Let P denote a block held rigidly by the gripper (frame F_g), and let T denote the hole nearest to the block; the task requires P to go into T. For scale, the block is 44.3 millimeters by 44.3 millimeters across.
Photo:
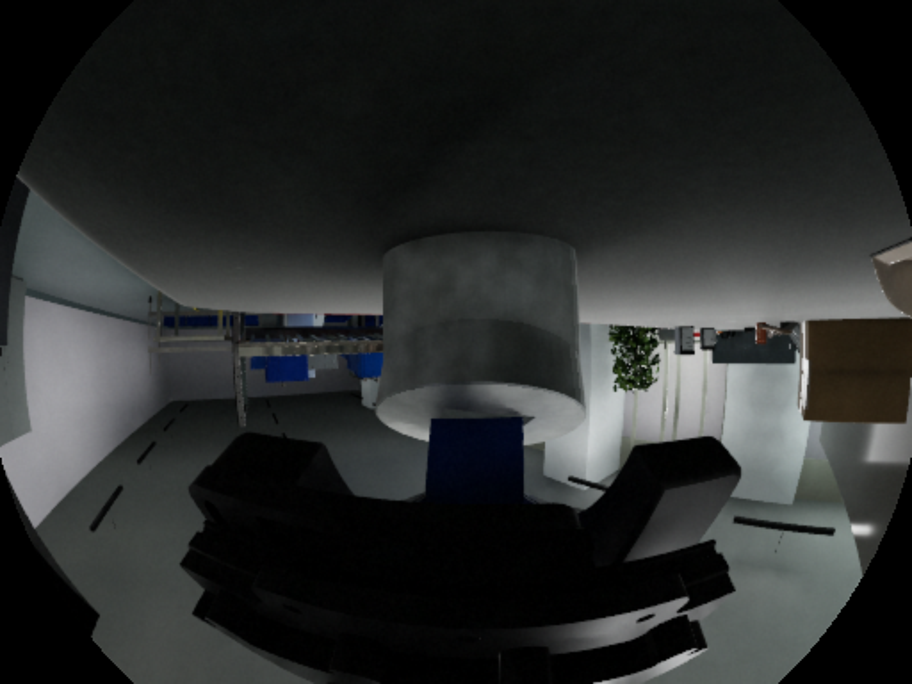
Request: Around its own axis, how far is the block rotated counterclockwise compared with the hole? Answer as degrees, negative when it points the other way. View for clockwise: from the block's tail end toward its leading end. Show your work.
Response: Across its leading end, its midline runs from (440, 430) to (523, 429)
Matched to the hole, that would run from (440, 426) to (520, 433)
So it's rolled about 22° counterclockwise
=> 22

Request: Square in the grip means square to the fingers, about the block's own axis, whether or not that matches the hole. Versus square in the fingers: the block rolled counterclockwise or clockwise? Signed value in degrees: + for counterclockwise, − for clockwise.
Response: 8

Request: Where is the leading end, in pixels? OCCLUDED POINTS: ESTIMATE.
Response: (481, 430)

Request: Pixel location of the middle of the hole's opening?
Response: (480, 425)

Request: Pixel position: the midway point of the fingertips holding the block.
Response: (473, 500)

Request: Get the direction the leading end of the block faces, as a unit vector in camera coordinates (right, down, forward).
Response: [0.05, -0.85, 0.52]

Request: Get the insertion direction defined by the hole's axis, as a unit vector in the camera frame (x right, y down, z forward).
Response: [0.06, -0.85, 0.52]

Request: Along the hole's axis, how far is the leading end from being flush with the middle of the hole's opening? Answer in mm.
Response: 2.6 mm

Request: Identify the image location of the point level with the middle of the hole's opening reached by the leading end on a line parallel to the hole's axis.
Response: (481, 425)

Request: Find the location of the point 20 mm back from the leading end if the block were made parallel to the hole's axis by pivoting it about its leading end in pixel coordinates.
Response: (480, 467)
